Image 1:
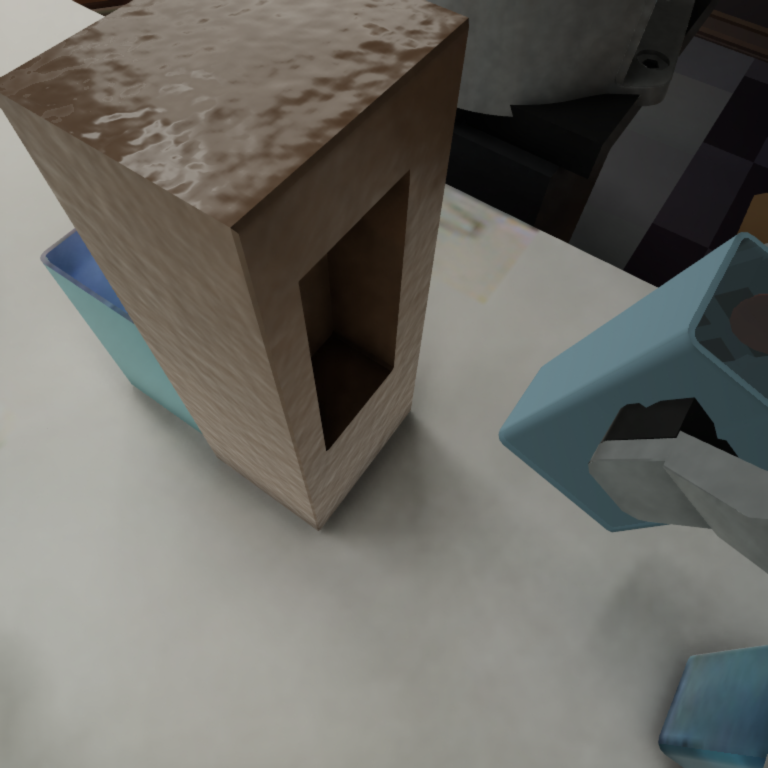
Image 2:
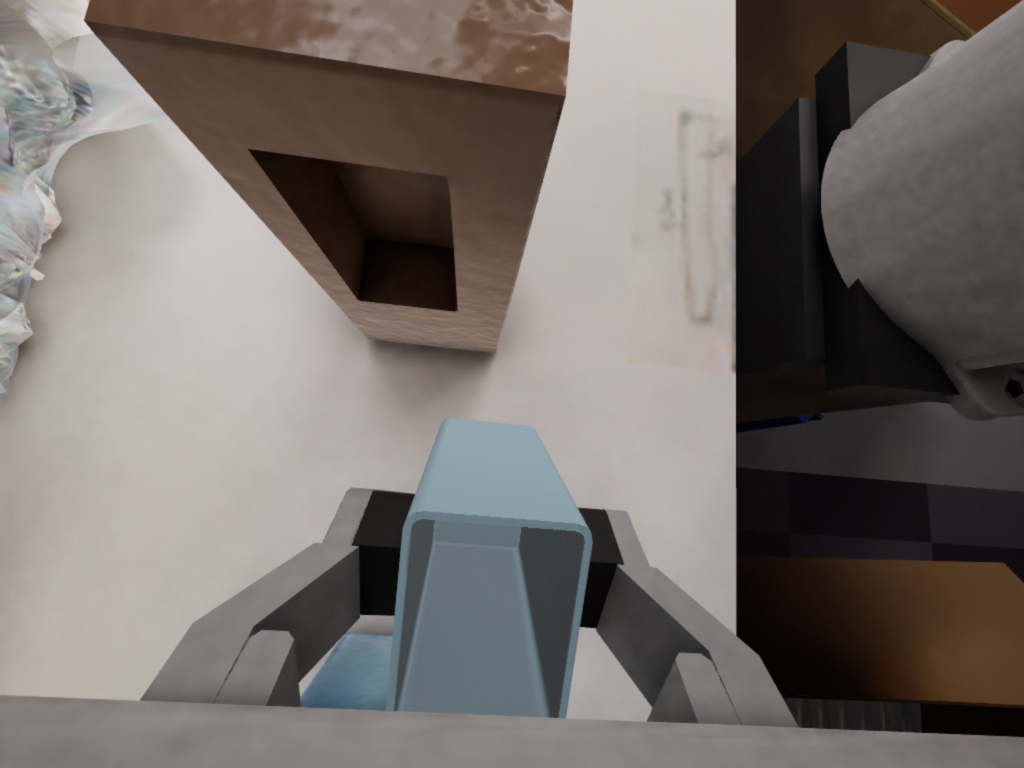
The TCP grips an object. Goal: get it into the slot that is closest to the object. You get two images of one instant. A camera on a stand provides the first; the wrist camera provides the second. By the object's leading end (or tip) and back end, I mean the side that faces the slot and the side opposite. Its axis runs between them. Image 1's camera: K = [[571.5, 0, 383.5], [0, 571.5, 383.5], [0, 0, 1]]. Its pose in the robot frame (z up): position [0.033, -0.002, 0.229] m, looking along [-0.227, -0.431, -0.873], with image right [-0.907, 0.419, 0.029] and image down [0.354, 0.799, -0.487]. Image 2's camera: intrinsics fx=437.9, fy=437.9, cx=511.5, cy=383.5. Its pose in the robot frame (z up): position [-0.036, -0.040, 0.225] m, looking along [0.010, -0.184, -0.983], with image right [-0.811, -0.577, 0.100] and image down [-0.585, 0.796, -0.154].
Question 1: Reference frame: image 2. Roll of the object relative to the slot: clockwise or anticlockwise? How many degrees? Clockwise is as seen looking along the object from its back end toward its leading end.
1° clockwise

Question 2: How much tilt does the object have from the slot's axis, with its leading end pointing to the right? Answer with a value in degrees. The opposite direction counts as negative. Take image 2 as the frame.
-1

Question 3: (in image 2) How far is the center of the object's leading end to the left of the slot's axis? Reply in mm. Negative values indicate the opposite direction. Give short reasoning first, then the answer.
Leading end at [494, 453], slot at [389, 258]
Gap along the axis ≈ 42.9 mm
Pushed straight in, it lands at [510, 279]
Its miss has a component of 122.8 px to the right
Scale that way ≈ 4.2 px/mm
Offset = 122.8 / 4.2 = 29.2 mm
=> -29.2

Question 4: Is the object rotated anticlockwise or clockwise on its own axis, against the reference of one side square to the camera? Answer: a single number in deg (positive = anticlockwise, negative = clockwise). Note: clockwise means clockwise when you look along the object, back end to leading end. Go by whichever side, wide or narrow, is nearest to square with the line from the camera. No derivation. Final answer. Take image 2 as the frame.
-4

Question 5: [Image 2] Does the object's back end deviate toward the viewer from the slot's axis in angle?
No

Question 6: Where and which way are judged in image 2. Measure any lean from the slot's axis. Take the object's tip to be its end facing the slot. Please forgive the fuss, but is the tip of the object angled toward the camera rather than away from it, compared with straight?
Yes

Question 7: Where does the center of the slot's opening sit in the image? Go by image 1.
[360, 337]

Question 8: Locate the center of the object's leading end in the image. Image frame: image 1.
[593, 352]

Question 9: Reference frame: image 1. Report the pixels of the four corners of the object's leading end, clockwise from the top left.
[543, 362], [740, 227], [683, 335], [493, 437]

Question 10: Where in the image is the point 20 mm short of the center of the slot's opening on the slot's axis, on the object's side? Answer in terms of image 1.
[438, 384]

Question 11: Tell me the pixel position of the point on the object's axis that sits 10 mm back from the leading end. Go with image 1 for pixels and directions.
[627, 381]

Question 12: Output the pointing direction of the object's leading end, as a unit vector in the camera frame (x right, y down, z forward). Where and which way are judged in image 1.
[-0.77, -0.63, 0.00]

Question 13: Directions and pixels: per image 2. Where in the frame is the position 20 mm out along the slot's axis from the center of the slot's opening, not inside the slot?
[377, 340]

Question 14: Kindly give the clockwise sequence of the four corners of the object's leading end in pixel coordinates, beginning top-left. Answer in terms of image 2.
[442, 416], [536, 425], [592, 524], [407, 509]

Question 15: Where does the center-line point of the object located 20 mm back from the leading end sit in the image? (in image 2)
[484, 534]

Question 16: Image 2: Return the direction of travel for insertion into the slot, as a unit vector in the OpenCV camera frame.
[0.09, -0.98, 0.16]

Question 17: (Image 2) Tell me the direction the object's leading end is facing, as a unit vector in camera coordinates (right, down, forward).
[0.12, -0.98, -0.13]

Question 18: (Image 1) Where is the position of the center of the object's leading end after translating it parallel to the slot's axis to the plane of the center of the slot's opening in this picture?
[431, 264]

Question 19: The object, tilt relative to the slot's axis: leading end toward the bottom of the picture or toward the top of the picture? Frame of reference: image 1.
Up

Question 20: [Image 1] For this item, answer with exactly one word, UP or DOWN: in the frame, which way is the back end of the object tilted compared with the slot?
DOWN
